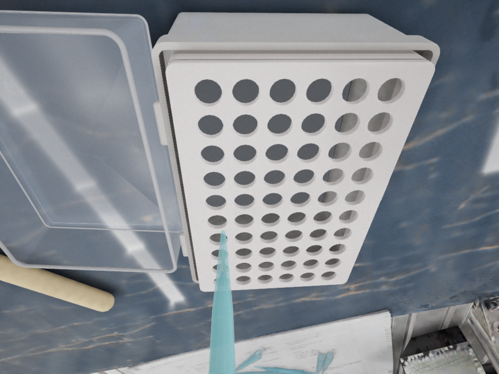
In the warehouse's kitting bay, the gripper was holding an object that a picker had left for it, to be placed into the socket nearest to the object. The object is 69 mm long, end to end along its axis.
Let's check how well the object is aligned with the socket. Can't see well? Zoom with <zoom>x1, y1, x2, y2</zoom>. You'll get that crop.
<zoom>170, 190, 290, 310</zoom>
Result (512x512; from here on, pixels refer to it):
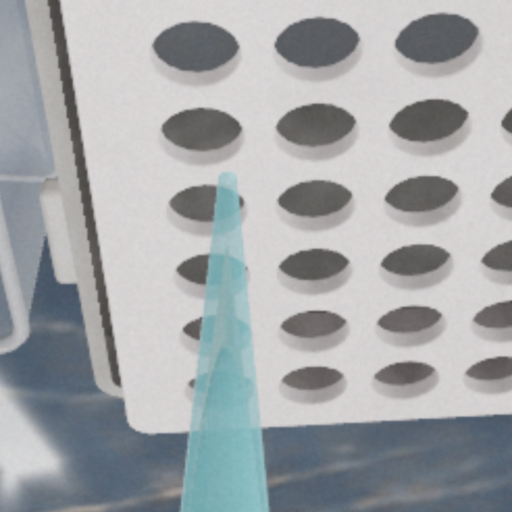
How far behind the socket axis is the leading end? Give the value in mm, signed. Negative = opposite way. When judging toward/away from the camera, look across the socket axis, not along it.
-2
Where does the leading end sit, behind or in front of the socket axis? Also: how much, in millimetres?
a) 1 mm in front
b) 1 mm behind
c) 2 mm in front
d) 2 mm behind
c
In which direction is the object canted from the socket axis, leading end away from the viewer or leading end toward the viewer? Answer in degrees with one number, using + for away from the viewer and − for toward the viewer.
0
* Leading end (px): [227, 177]
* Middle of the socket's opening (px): [201, 138]
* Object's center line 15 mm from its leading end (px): [226, 322]
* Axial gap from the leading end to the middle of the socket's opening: 7 mm
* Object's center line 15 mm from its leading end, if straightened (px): [229, 322]
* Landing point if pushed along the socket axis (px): [227, 122]
